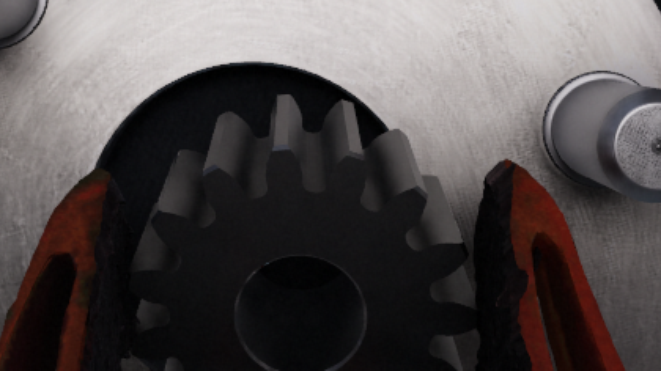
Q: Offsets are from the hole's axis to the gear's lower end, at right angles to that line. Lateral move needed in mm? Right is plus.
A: -7.1 mm

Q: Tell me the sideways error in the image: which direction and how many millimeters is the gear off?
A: Right, 7.1 mm

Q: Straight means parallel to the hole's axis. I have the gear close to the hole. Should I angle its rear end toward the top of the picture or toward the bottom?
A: Top

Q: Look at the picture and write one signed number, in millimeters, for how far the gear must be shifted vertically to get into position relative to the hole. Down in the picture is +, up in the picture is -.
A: +0.7 mm

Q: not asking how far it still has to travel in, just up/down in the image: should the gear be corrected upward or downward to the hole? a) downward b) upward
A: a

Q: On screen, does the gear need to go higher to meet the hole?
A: No
